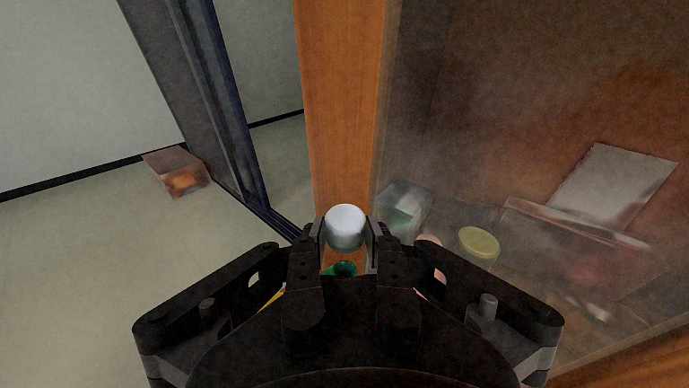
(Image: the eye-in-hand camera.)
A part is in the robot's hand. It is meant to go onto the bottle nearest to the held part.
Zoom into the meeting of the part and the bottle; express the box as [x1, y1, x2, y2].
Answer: [290, 160, 420, 290]
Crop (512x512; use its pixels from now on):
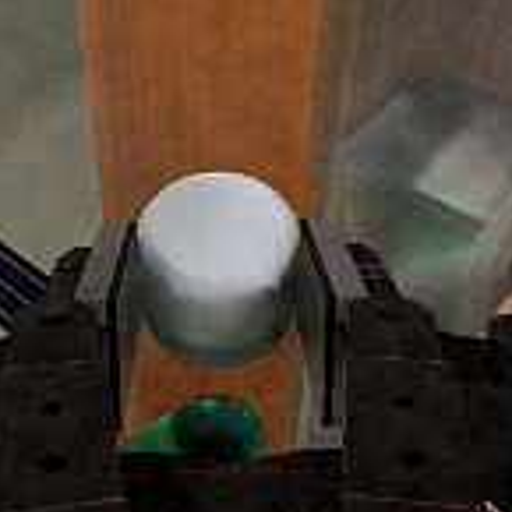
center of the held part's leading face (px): (217, 300)
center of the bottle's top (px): (214, 436)
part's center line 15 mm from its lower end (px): (218, 255)
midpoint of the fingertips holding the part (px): (218, 280)
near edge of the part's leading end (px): (217, 369)
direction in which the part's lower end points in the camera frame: [0.00, 0.72, 0.69]
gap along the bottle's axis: 35.9 mm
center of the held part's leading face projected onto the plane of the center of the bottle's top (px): (216, 404)
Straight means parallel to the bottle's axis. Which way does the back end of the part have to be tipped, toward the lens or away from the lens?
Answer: Away from the lens
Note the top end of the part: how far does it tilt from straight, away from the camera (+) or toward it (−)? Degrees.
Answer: -6°
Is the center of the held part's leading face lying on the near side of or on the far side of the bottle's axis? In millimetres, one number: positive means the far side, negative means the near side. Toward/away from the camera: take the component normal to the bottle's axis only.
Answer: 8.1
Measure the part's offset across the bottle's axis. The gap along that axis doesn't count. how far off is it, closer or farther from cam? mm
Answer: farther, 8.1 mm
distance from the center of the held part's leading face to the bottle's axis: 8.1 mm
